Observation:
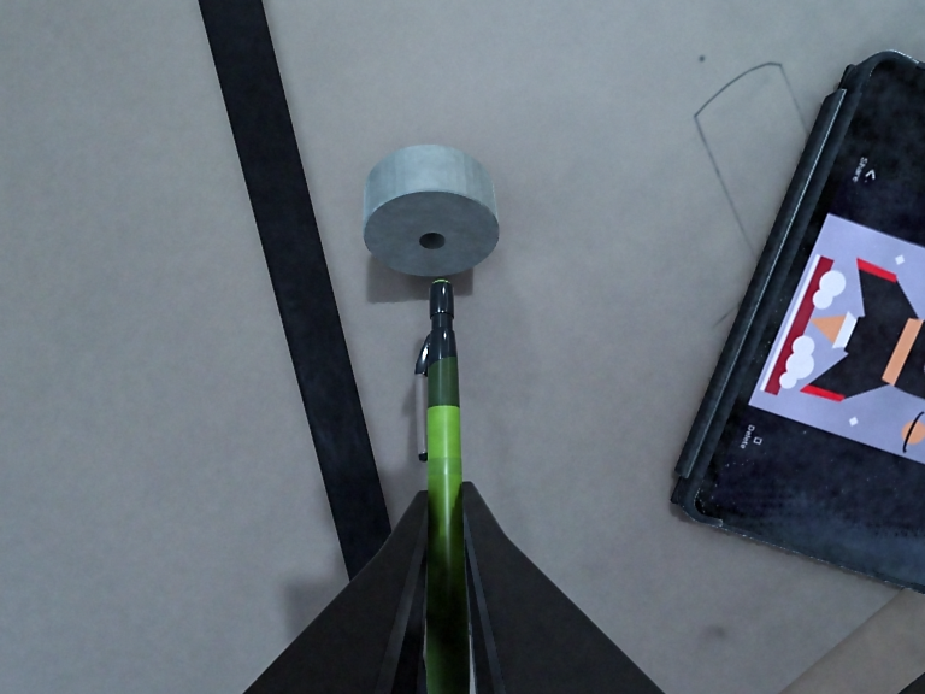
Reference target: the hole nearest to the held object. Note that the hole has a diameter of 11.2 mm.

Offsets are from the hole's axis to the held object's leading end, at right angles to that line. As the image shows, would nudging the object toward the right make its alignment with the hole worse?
Yes
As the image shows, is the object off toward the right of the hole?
Yes
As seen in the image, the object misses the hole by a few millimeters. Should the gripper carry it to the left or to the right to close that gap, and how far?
To the left, 2.7 mm
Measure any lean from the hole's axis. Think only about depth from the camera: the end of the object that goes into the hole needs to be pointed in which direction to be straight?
Toward the camera
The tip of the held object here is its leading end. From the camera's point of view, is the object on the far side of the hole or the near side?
The far side
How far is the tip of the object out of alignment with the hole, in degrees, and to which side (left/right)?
2 degrees, right
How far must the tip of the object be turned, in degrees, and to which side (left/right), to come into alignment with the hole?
2 degrees, left
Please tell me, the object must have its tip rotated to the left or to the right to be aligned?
To the left.
